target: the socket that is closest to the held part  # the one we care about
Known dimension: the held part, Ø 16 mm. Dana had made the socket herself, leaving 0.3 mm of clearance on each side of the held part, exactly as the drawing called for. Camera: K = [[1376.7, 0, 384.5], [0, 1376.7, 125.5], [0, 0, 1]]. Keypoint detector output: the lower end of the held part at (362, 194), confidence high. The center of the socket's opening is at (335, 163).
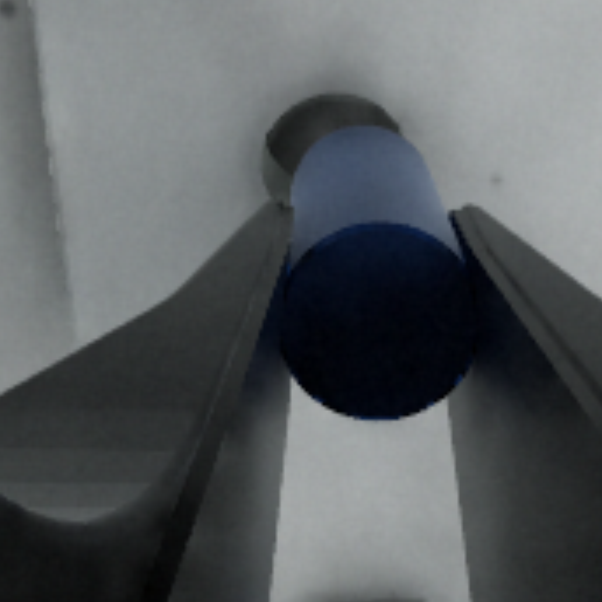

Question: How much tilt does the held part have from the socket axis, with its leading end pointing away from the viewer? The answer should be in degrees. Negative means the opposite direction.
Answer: +11.3
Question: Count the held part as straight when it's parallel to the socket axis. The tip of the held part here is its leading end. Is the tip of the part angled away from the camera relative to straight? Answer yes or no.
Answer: yes
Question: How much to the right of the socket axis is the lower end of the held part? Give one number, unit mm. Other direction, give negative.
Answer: +3
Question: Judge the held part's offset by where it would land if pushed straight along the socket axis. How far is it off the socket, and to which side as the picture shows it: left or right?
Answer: 3 mm to the right
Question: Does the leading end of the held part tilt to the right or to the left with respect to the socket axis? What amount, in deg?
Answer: right, 0.7 deg
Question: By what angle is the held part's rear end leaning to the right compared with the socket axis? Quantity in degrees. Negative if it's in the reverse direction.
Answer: -0.7
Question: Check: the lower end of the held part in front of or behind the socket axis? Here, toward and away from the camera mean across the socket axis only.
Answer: behind
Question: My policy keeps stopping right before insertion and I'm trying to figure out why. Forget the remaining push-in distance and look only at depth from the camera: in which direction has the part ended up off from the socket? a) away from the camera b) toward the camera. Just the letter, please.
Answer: a
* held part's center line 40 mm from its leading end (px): (375, 290)
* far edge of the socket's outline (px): (345, 230)
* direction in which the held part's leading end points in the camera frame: [-0.04, -0.15, 0.99]
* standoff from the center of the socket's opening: 5 mm
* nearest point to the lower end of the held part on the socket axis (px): (336, 178)
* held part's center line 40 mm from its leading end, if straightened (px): (393, 374)
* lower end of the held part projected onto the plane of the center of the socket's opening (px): (360, 178)
